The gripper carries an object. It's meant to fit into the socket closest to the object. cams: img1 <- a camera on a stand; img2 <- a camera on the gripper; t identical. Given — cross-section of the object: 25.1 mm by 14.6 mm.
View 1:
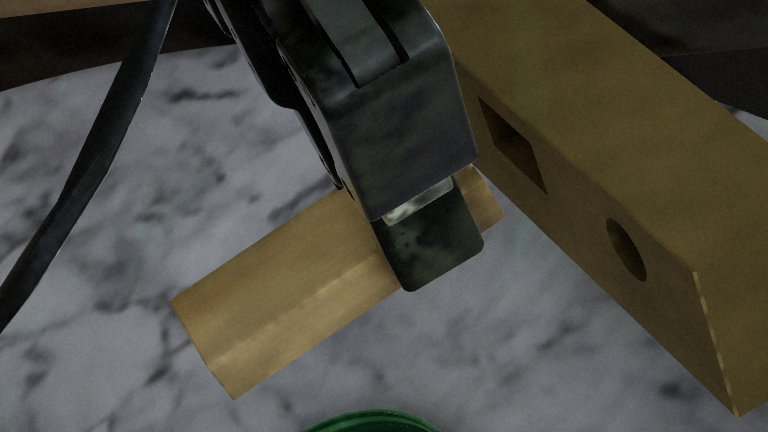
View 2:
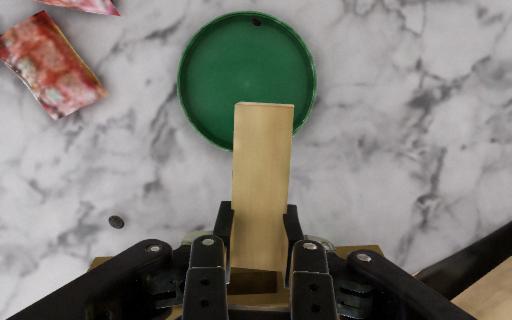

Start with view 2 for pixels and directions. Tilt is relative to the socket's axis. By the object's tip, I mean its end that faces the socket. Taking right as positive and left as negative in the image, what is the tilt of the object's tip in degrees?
-5°
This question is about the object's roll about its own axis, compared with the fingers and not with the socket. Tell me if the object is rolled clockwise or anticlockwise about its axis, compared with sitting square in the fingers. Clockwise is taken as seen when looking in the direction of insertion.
Clockwise
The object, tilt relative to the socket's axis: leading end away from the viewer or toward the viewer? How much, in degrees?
Toward, 9°
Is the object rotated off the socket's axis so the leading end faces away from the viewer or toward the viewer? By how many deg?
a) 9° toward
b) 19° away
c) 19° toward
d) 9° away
a
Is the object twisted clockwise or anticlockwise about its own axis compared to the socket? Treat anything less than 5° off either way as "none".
Clockwise
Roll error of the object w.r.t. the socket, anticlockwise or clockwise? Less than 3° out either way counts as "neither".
Clockwise
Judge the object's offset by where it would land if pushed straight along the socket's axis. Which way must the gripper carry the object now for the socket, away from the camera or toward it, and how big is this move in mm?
Toward the camera, 2.5 mm.
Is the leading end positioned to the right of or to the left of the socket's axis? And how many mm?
Right, 3.4 mm
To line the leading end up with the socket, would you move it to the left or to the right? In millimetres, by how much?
Left, 3.4 mm
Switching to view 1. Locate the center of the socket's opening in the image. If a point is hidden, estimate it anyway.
(512, 145)
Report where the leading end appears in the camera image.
(471, 167)
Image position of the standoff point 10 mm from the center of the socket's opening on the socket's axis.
(475, 165)
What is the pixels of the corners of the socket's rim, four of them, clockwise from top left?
(476, 94), (530, 143), (548, 196), (494, 146)
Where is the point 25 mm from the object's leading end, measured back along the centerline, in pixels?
(382, 228)
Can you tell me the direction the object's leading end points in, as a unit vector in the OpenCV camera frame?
[0.83, -0.56, 0.02]
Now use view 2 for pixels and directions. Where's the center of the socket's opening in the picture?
(250, 282)
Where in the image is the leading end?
(257, 262)
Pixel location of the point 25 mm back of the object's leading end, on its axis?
(259, 213)
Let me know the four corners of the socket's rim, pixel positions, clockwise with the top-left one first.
(224, 273), (276, 271), (279, 293), (222, 295)
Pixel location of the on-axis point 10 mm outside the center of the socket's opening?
(250, 265)
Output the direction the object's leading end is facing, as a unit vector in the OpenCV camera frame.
[-0.05, 0.97, 0.22]
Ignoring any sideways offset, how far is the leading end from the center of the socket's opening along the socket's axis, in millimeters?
10.1 mm
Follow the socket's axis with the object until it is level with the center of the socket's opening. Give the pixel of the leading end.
(257, 279)
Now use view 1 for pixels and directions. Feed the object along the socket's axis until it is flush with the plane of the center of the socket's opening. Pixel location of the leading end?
(508, 146)
